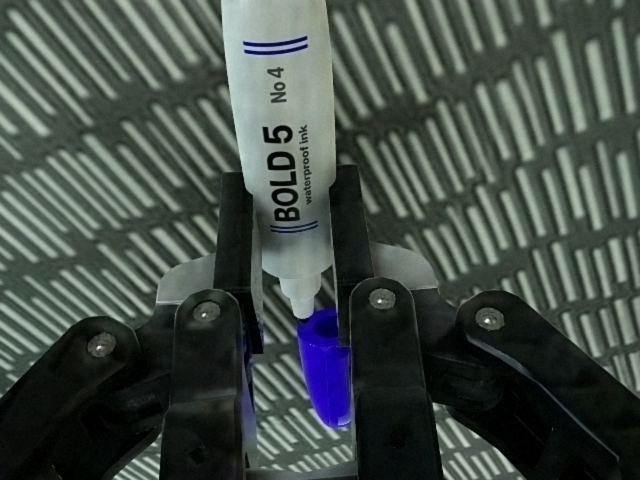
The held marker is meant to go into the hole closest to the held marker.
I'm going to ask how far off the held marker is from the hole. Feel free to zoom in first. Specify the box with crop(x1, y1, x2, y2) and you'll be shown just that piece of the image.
crop(230, 250, 370, 390)
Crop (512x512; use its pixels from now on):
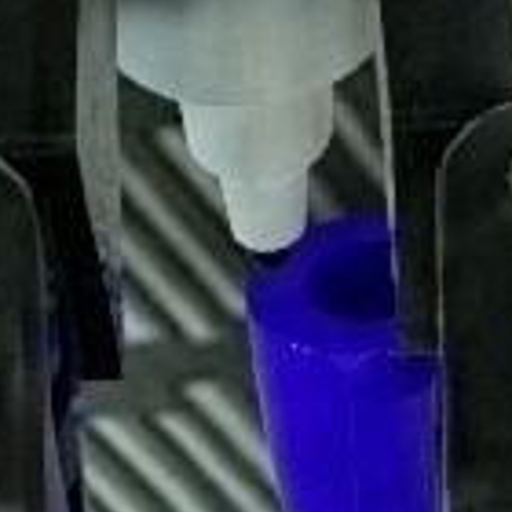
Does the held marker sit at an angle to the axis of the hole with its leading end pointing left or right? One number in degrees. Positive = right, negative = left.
-0.7
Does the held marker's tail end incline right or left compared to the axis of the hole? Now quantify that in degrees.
right, 0.7 degrees
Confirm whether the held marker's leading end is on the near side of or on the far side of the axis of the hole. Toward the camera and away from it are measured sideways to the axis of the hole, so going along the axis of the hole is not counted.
near side
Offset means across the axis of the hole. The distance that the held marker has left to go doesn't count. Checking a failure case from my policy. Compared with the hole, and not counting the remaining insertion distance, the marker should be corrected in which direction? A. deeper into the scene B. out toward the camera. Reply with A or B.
A
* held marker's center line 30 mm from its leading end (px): (253, 82)
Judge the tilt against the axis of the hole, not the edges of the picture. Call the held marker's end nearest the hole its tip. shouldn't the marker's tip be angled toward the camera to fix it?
yes
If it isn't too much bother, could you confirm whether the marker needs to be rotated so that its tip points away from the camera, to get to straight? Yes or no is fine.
No
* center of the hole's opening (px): (375, 281)
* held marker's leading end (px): (273, 270)
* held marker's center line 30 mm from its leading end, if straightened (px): (243, 11)
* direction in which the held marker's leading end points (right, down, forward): [0.03, 0.57, 0.82]
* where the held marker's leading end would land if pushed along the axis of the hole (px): (276, 300)
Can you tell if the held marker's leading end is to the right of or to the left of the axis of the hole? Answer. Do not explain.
left
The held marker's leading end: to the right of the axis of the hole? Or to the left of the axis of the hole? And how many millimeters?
left, 8.6 mm
